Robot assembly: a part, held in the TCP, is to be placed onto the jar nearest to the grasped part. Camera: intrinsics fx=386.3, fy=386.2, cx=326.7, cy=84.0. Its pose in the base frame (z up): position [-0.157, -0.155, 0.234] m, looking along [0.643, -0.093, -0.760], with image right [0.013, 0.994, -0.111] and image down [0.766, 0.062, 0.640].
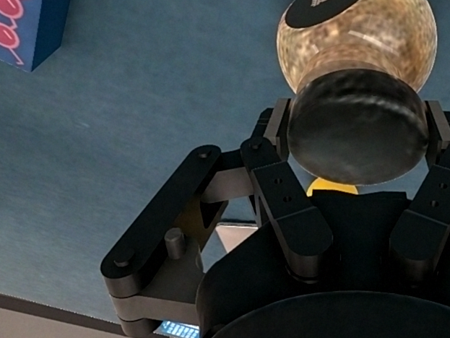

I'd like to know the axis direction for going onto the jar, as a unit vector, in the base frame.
[0.00, 0.00, -1.00]
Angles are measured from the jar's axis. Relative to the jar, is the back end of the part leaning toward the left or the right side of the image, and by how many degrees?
Toward the right side, 3 degrees
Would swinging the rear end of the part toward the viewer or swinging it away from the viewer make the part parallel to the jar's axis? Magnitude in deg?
1 degree toward
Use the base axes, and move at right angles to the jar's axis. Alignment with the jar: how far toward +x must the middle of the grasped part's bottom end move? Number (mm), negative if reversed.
-3.9
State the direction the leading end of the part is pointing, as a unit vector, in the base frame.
[-0.02, -0.06, -1.00]
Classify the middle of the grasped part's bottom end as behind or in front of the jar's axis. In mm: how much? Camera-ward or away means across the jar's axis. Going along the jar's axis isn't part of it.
3.8 mm behind
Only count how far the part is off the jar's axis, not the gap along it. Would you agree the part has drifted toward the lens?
No
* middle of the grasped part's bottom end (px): (356, 119)
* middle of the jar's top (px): (349, 103)
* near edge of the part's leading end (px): (361, 68)
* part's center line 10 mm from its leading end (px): (356, 135)
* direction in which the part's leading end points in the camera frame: [0.05, -0.66, 0.75]
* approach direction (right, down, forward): [0.11, -0.64, 0.76]
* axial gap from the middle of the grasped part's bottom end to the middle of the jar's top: 6.7 mm
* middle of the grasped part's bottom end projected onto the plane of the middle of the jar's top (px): (357, 110)
